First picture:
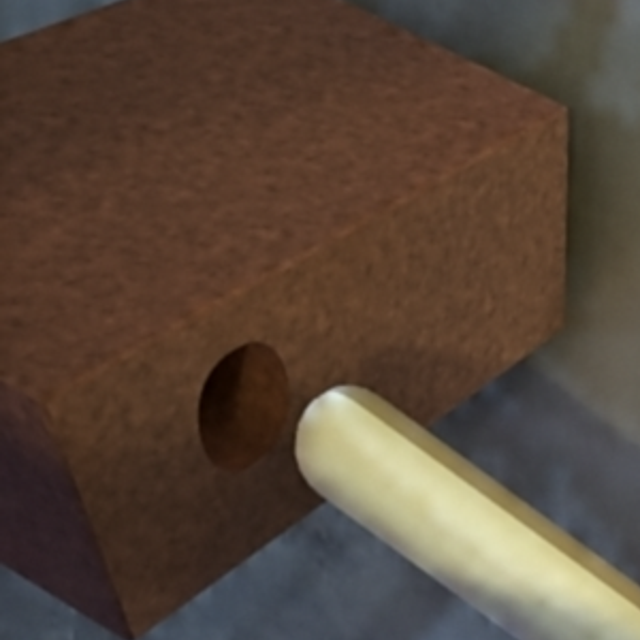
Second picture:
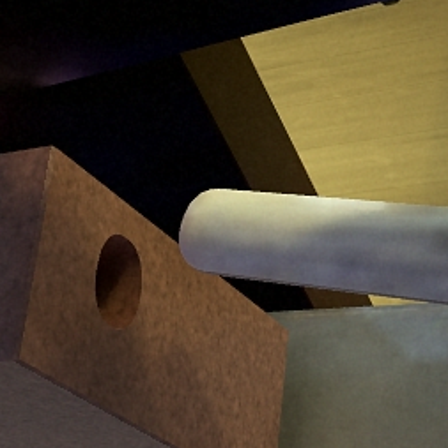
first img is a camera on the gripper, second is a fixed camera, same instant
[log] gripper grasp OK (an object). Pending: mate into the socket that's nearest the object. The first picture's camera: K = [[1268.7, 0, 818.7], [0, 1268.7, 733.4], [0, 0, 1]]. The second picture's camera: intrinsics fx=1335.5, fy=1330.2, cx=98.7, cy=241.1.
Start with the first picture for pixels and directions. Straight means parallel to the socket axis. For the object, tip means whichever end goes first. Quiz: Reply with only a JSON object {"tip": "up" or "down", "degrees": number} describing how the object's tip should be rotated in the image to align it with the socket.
{"tip": "down", "degrees": 6}

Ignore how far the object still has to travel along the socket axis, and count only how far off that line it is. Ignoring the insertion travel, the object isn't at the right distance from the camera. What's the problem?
It's too close to the camera.

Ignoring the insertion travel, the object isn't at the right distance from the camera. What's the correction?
Move it farther from the camera.

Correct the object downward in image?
Yes

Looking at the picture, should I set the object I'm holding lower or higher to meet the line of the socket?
lower

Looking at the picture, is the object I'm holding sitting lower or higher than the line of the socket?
higher

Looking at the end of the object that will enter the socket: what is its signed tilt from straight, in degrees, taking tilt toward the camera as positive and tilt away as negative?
10°

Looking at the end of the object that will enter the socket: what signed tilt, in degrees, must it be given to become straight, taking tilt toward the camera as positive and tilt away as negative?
-10°
